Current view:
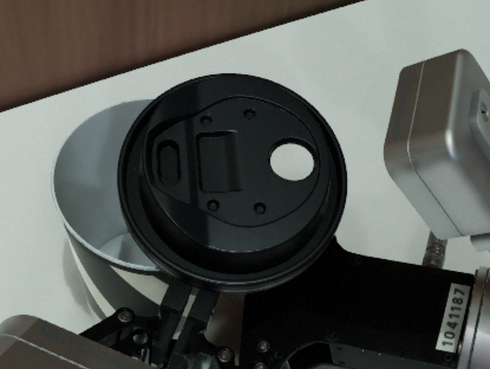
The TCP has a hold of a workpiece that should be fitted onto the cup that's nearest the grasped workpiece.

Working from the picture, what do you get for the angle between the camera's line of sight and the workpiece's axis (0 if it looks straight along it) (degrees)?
25.1°
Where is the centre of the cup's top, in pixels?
[157, 176]
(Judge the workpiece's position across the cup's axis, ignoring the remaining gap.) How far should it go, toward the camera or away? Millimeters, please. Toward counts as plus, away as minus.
-6.4 mm
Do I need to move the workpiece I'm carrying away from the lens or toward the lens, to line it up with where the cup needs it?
I need to move it away from the lens.
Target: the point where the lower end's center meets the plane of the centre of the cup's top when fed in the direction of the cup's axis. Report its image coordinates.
[228, 199]
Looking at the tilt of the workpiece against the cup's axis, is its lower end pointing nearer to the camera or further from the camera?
further
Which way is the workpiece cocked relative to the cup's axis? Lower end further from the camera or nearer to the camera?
further
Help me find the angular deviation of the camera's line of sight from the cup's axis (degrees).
37.6°
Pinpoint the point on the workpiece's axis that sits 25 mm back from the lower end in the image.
[236, 153]
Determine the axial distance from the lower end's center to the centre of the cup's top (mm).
11.3 mm
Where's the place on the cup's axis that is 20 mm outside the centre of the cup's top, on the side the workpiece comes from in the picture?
[160, 144]
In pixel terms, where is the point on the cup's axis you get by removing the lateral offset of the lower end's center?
[159, 158]
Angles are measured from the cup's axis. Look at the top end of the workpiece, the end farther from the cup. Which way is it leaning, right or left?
Left
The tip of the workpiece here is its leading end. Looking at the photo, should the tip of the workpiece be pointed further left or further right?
It should be pointed further left.
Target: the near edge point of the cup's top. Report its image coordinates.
[140, 268]
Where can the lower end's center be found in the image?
[232, 182]
